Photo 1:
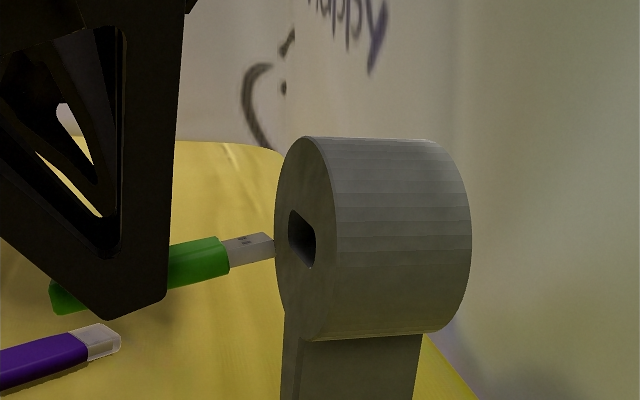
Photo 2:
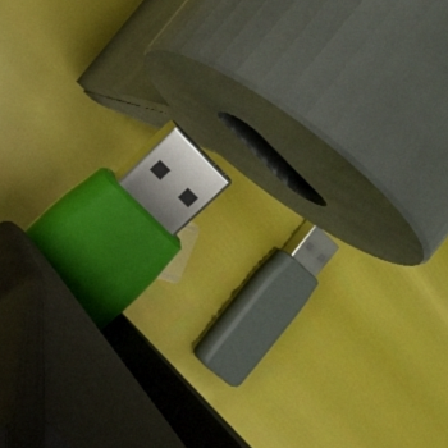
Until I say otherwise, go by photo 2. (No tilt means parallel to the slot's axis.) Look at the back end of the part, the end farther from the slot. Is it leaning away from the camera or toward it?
Away
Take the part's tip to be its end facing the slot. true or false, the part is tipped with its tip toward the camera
true
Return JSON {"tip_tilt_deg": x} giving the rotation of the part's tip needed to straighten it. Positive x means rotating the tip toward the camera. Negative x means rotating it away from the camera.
{"tip_tilt_deg": -10.7}
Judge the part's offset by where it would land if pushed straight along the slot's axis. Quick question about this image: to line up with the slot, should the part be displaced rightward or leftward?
It should be displaced rightward.
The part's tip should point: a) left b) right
a
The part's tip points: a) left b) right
b
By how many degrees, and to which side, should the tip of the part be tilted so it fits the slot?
8.1° to the left
